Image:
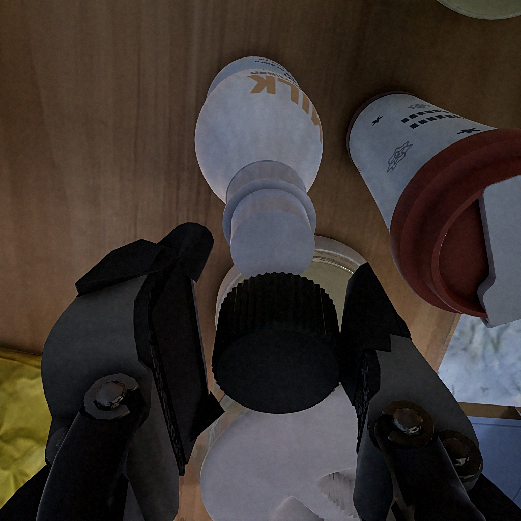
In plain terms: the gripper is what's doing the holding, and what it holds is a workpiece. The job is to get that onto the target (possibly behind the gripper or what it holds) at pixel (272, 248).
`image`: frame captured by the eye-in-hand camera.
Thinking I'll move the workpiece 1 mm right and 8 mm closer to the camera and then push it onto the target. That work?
Not yet. Tilt the workpiece's rear end 5° right and 4° closer to the camera, pivoting on its leading end. Then make that move, and slide it straight on.
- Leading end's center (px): (277, 319)
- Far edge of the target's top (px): (277, 284)
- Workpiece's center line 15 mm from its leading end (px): (277, 360)
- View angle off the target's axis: 28°
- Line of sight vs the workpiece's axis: 41°
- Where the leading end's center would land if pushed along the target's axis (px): (272, 271)
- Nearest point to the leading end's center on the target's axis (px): (278, 294)
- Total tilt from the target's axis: 6°
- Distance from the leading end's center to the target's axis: 8 mm
